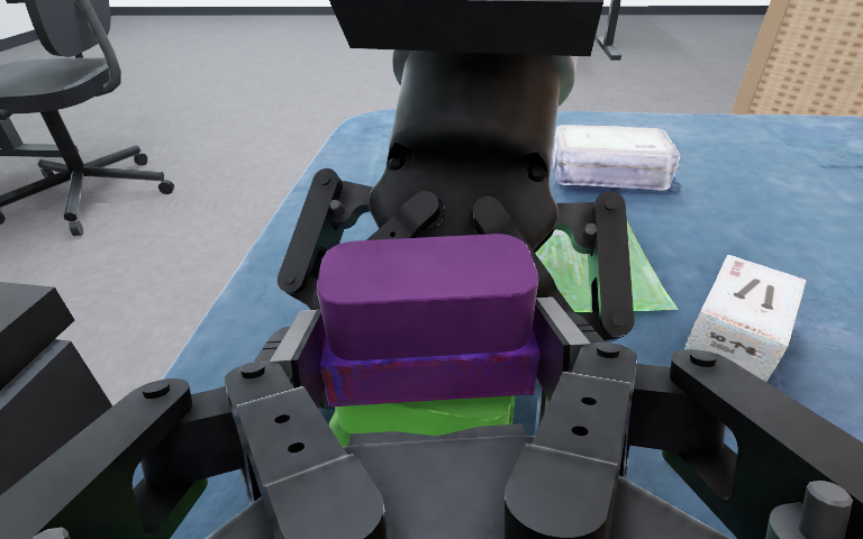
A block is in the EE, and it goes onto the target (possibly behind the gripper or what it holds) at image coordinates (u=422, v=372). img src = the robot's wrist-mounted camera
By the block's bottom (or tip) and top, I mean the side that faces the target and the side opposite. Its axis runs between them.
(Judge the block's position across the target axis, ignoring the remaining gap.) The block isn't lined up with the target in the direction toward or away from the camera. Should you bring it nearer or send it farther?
Nearer
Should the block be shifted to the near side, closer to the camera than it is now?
Yes
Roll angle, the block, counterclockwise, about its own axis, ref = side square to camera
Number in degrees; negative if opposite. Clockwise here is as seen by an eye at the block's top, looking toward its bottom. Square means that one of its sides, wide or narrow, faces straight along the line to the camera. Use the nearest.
1
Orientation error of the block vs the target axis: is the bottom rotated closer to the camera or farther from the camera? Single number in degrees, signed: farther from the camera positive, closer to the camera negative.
1
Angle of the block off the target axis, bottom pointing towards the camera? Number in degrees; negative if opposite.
-1
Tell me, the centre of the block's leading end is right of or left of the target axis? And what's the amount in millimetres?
2 mm right
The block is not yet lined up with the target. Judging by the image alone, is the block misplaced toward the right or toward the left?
Toward the right
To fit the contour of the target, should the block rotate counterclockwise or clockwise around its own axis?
clockwise
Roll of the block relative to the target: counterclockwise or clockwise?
counterclockwise
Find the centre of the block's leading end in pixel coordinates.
[429, 363]
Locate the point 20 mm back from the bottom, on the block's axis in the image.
[428, 320]
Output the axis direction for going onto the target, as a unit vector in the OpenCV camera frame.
[0.01, 0.80, 0.60]
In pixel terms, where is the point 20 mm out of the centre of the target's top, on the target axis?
[421, 329]
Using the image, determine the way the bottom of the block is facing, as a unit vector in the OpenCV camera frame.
[0.02, 0.79, 0.62]
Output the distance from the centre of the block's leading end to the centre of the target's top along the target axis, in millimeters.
3
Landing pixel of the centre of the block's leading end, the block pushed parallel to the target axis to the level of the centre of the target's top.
[430, 368]
